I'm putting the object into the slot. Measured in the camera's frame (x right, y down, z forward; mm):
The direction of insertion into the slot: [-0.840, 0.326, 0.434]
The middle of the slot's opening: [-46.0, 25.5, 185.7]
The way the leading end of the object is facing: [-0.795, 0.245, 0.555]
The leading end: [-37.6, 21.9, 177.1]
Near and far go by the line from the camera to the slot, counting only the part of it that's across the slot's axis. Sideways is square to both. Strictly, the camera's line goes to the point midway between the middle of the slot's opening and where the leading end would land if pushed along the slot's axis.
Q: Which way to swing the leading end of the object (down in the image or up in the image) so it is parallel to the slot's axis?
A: Down

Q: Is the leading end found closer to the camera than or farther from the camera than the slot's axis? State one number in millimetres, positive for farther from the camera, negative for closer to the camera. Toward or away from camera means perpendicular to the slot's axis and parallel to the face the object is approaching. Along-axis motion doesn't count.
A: -3.8

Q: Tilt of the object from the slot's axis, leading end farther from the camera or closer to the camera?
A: Farther
